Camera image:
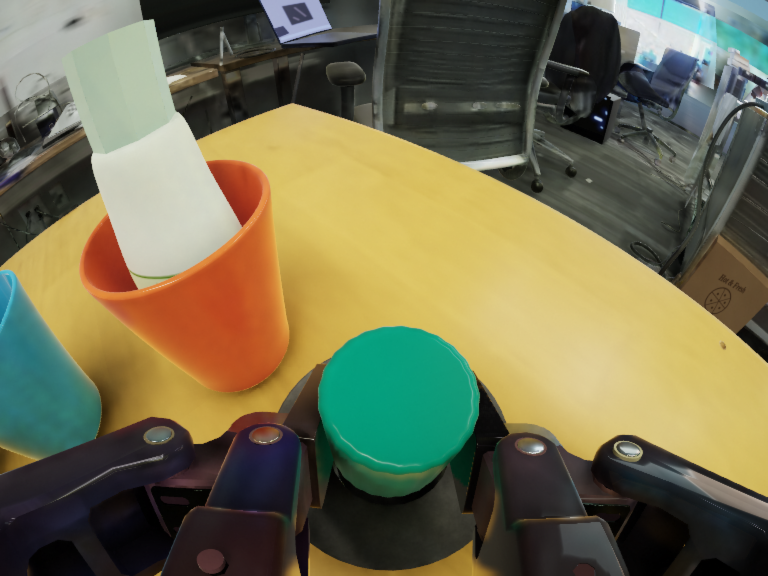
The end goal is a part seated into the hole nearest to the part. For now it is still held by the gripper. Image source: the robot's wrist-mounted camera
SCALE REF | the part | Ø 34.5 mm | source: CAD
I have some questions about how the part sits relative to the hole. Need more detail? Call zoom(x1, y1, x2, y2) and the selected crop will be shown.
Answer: zoom(300, 326, 550, 576)
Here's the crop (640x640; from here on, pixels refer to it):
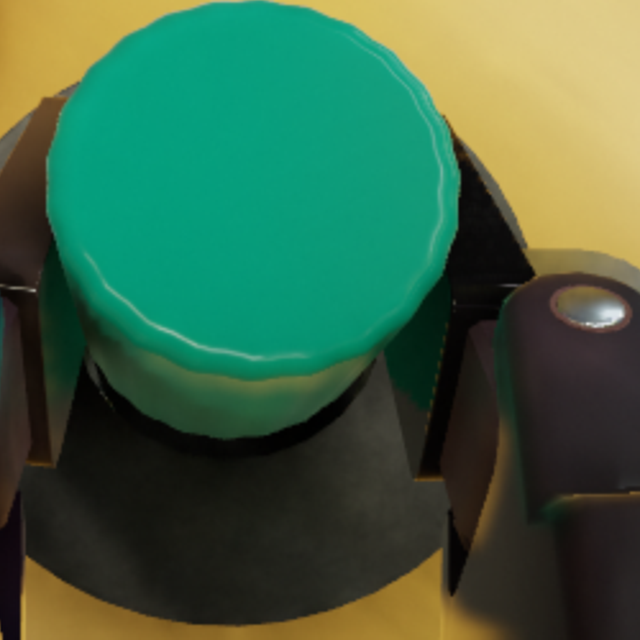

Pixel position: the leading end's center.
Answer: [229, 295]

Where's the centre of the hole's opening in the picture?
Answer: [230, 309]

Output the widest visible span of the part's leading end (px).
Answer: 296 px

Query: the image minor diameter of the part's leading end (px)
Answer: 275 px

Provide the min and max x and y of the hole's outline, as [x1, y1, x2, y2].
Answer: [76, 171, 385, 459]

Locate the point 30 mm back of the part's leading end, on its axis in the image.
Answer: [249, 203]

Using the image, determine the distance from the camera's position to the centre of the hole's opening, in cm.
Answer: 10.8 cm

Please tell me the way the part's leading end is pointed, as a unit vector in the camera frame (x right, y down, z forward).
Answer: [-0.04, 0.66, 0.75]

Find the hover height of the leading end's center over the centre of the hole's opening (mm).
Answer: 5 mm

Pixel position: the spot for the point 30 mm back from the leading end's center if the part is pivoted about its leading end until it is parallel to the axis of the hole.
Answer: [229, 200]

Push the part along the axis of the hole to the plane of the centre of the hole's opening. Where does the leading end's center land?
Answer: [228, 305]

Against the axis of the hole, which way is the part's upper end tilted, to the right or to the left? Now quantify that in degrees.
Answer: Right, 3 degrees

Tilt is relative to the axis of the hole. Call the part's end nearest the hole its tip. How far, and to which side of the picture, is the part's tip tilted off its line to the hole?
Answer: 3° to the left
